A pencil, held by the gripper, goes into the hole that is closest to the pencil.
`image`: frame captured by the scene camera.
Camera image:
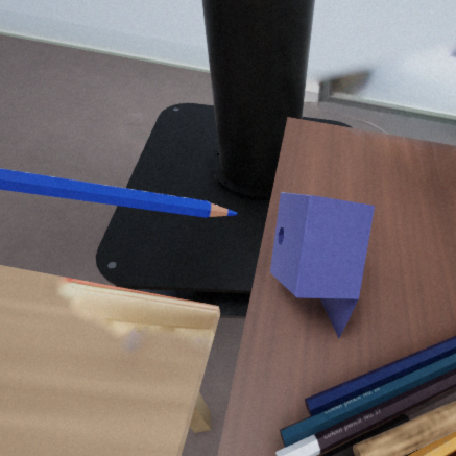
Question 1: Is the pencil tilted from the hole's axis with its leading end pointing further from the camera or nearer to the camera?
further

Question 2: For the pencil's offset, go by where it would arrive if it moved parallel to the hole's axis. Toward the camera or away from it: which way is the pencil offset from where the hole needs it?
Away

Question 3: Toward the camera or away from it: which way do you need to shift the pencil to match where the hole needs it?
Toward

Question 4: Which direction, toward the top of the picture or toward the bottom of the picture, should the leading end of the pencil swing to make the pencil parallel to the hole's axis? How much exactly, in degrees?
up, 1 degree

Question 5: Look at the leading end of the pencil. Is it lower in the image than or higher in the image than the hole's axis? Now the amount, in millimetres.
higher, 7 mm
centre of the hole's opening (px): (281, 236)
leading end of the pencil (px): (236, 213)
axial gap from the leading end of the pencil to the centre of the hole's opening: 18 mm
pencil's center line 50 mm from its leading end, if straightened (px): (96, 196)
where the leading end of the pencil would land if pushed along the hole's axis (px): (278, 218)
